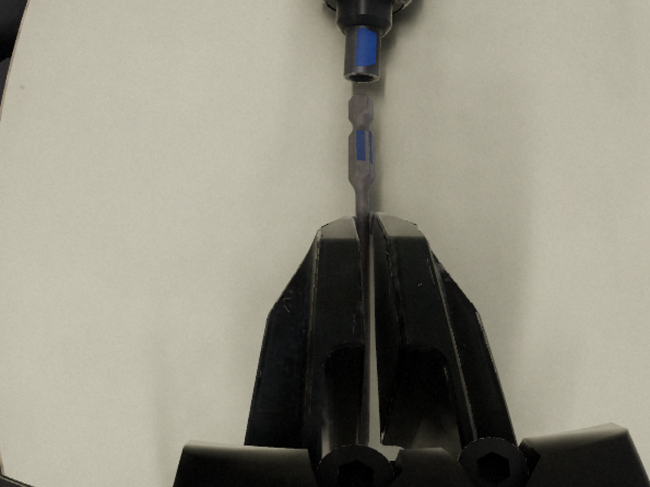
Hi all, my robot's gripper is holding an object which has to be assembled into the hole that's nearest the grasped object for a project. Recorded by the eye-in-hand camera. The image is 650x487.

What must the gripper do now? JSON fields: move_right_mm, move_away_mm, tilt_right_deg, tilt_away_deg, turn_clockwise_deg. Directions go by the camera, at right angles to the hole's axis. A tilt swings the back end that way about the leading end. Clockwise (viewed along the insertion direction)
{"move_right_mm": 0.0, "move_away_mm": 0.6, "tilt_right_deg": -3, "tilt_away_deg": 22, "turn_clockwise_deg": 0}

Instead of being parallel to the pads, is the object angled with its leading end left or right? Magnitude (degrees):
0 deg
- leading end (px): (360, 98)
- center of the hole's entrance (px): (361, 78)
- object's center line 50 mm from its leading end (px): (362, 274)
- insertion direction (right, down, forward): [0.06, -1.00, -0.02]
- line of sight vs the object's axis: 54 deg
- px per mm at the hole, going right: 3.5
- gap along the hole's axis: 6.3 mm
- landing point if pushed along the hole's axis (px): (361, 77)
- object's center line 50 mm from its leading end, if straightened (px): (350, 276)
